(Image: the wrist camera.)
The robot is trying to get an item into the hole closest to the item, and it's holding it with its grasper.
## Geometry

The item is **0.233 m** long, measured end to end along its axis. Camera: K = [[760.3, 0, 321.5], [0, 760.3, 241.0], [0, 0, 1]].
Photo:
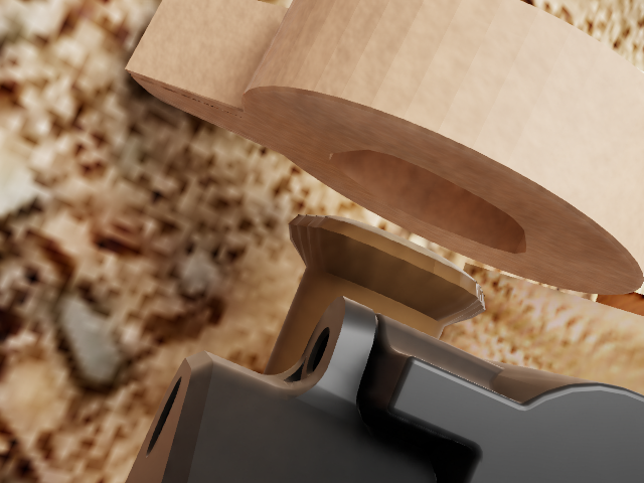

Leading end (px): [398, 240]
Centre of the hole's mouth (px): [429, 201]
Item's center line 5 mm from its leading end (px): [390, 259]
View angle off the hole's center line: 78°
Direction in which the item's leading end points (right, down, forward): [0.40, -0.91, 0.10]
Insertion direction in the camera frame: [0.45, -0.89, 0.11]
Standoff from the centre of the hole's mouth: 14 mm
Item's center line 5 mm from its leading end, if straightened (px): [389, 259]
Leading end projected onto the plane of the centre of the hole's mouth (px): [422, 191]

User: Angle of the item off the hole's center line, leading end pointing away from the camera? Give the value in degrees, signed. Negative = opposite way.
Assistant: -1

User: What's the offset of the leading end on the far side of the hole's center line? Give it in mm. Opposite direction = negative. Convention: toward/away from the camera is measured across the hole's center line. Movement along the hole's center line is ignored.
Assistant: -7

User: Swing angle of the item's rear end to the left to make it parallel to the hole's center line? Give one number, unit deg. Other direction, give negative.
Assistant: 3

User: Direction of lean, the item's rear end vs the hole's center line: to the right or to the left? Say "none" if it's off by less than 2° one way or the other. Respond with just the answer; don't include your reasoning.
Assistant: Right
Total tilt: 3°
